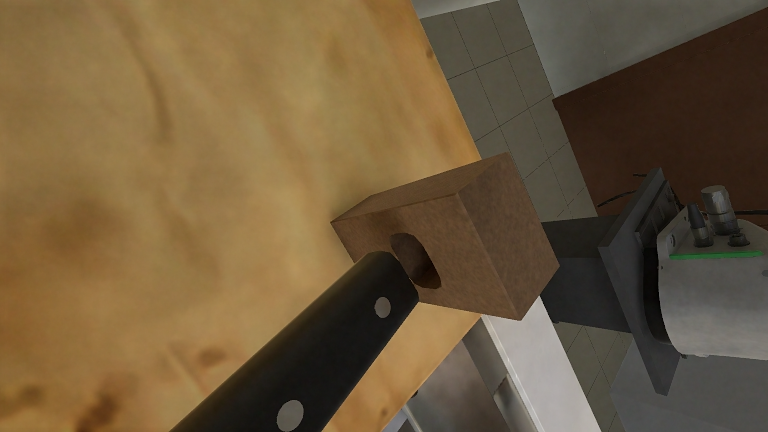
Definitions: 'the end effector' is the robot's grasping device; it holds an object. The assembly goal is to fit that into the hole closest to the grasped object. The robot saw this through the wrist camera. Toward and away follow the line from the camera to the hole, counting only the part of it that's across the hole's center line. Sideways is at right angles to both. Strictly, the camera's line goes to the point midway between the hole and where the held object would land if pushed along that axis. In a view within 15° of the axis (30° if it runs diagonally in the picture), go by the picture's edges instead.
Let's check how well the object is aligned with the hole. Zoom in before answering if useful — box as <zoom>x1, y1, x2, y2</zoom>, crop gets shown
<zoom>160, 102, 490, 432</zoom>
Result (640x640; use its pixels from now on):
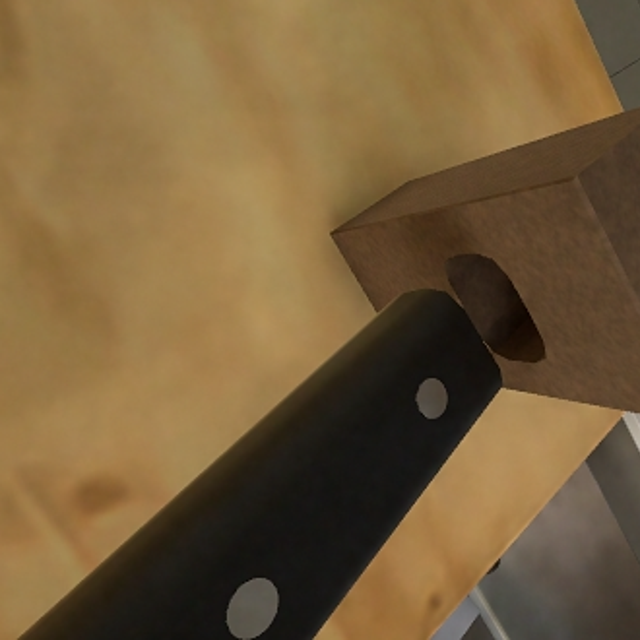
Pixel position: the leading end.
[446, 341]
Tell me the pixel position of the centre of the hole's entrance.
[493, 309]
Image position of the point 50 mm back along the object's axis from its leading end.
[264, 544]
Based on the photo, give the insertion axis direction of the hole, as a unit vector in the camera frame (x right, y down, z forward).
[0.70, -0.50, 0.51]
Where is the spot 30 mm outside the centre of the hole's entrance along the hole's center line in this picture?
[392, 399]
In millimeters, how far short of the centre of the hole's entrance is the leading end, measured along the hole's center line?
14.3 mm
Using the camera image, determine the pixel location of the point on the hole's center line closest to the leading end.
[448, 349]
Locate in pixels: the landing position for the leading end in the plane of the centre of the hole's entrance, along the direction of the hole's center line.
[492, 301]
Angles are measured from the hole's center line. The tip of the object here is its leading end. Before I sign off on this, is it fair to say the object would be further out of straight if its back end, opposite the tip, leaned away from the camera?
No
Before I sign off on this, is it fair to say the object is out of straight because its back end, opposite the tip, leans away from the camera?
No
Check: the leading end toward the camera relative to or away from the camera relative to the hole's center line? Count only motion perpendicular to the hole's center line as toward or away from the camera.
Toward
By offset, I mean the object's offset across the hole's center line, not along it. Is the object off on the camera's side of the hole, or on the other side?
the camera's side
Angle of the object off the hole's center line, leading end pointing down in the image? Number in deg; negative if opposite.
-5
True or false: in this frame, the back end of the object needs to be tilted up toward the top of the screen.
True
